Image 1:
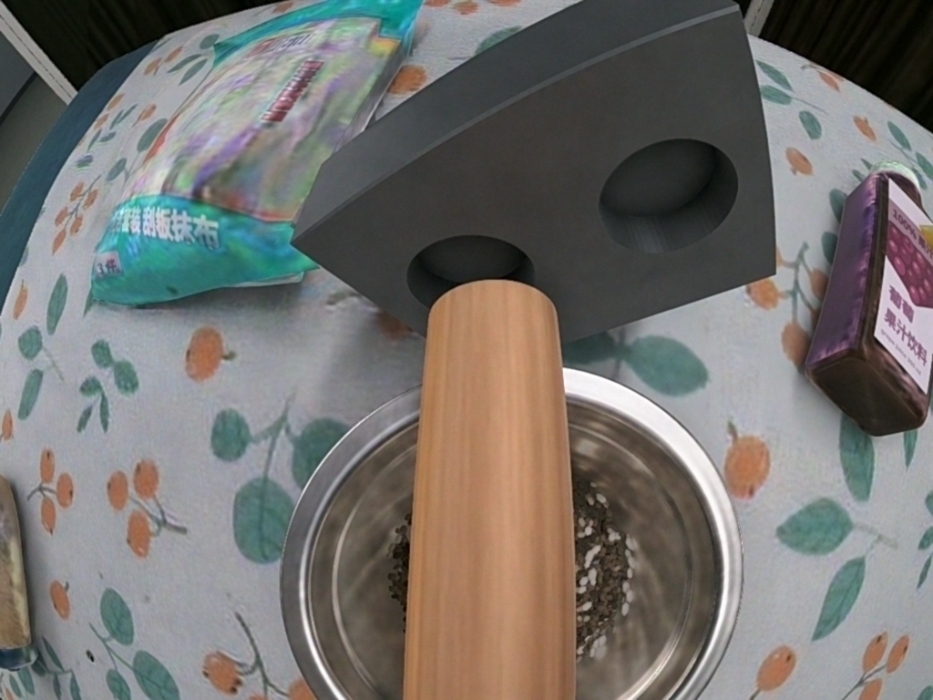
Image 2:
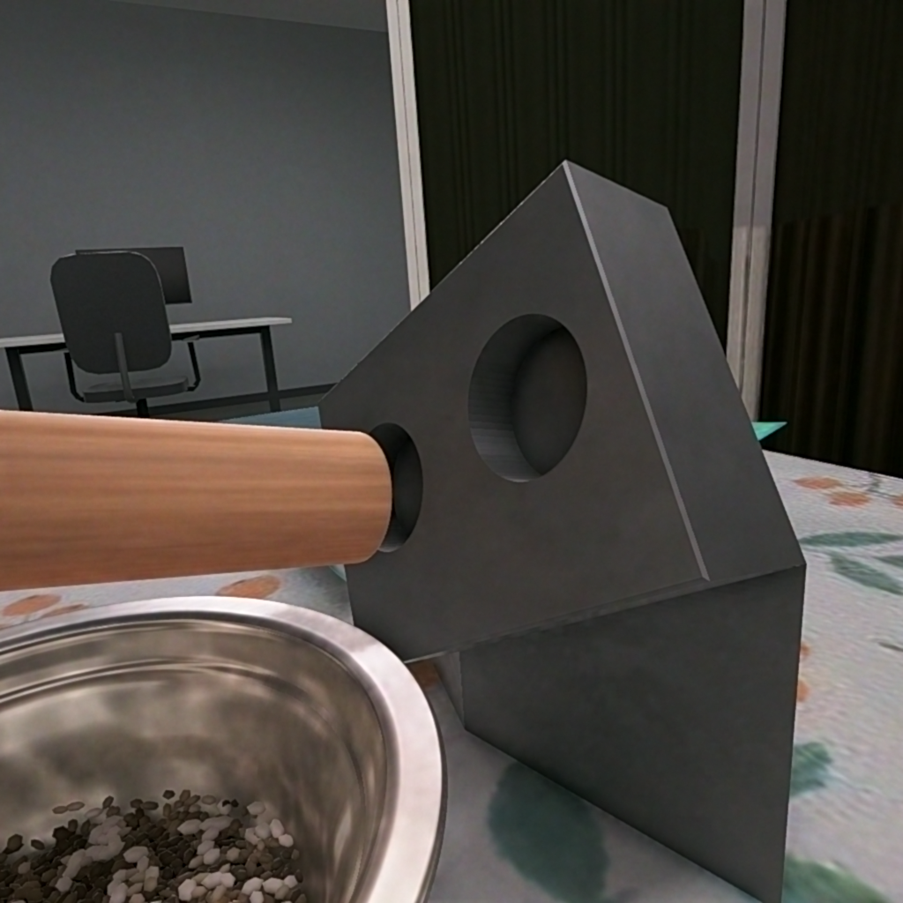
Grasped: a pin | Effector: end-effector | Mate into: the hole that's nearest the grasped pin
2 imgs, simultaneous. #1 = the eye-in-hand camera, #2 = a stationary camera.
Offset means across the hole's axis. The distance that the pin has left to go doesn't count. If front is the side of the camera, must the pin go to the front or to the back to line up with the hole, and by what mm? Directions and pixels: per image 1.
To the front, 1.1 mm.
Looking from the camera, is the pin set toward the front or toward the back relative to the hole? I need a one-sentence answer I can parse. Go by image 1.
It is set toward the back.
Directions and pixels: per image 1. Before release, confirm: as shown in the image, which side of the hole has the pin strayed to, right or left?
Right
